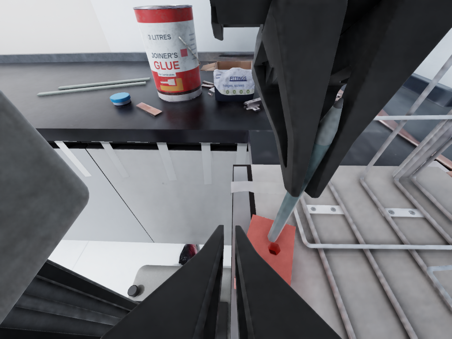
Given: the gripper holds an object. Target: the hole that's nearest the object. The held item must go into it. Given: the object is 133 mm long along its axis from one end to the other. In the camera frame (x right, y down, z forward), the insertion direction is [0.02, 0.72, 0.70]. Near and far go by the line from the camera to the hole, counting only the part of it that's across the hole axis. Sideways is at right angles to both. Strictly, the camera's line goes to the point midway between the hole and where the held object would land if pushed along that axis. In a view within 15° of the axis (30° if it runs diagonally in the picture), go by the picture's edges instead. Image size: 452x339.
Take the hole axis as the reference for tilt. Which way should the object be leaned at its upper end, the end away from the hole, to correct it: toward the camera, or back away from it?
Back away from it
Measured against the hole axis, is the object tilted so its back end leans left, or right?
right
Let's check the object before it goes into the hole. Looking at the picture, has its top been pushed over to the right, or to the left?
Right
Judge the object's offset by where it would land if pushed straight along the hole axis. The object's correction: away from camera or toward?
Toward the camera.
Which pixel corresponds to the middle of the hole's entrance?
(274, 248)
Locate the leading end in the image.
(272, 237)
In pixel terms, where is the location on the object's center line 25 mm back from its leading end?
(277, 226)
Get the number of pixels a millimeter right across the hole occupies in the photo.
1.2
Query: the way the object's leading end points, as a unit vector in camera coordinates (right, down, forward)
[0.01, 0.66, 0.75]
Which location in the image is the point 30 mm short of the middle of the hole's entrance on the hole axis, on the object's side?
(280, 233)
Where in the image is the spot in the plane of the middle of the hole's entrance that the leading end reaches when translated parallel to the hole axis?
(270, 242)
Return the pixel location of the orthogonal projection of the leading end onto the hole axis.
(275, 244)
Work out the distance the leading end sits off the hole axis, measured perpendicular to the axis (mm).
6.5
